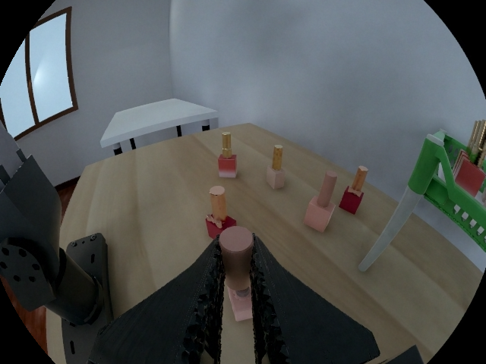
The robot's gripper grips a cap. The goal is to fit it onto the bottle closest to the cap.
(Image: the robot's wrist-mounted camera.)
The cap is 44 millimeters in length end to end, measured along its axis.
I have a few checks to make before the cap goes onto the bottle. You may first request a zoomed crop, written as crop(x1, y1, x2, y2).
crop(180, 220, 280, 320)
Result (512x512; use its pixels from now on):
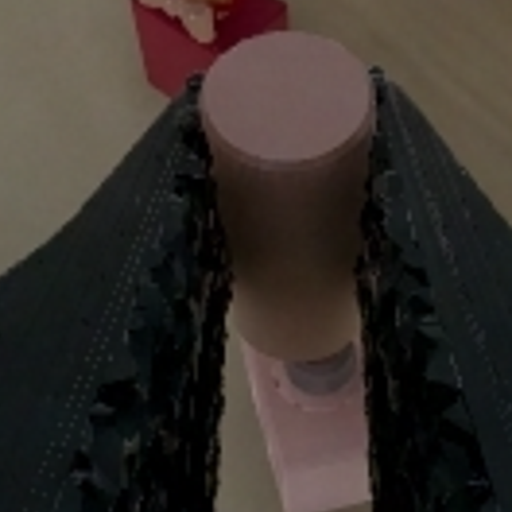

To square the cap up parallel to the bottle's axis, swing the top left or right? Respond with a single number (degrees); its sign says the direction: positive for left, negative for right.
0

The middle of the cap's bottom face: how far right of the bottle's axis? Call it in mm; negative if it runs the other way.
-2.6

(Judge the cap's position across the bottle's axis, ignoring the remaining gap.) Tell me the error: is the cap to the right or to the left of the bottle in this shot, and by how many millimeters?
To the left, 2.6 millimeters

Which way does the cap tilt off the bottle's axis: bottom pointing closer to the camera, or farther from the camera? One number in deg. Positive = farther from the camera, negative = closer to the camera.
1

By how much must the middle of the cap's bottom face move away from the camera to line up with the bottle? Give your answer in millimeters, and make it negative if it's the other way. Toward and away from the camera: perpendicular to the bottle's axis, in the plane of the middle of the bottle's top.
4.3

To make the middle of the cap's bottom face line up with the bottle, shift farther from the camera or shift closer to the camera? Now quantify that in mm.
Farther, 4.3 mm
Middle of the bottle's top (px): (319, 345)
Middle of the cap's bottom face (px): (298, 299)
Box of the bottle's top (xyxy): [285, 316, 353, 376]
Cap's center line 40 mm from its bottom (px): (288, 119)
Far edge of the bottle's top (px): (318, 315)
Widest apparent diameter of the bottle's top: 69 px
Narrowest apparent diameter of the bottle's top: 60 px
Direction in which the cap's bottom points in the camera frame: [0.00, 0.82, 0.58]
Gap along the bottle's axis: 26.5 mm
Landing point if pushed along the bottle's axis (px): (302, 371)
